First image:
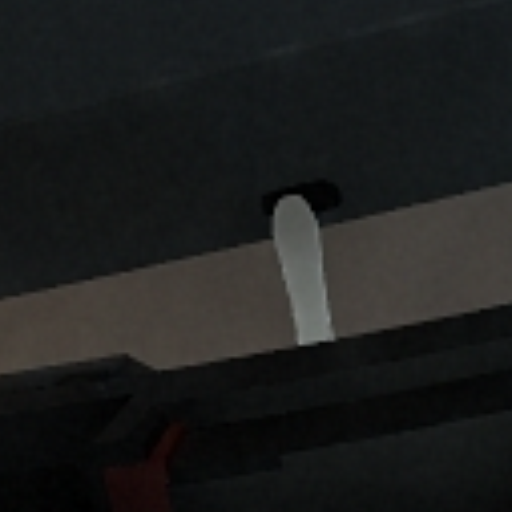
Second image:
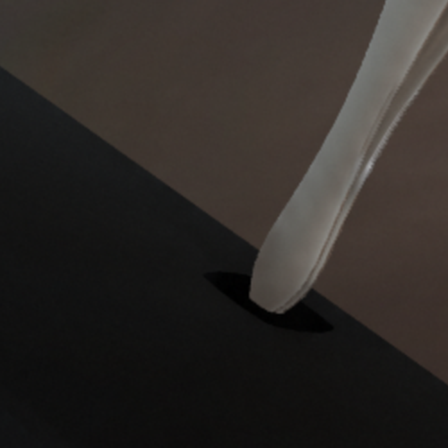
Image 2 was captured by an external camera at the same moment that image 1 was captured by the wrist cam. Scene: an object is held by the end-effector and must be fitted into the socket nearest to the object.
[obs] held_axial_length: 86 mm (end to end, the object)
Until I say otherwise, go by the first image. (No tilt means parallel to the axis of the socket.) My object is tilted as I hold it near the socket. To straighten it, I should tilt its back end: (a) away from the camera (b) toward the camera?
b
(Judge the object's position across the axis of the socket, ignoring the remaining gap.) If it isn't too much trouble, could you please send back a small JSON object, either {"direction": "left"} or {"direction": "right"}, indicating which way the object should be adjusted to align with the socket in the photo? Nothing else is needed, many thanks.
{"direction": "right"}
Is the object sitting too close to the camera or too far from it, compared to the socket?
Too close
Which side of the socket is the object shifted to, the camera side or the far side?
The camera side, 1.6 mm.
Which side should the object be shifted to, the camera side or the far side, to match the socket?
The far side, 1.6 mm.
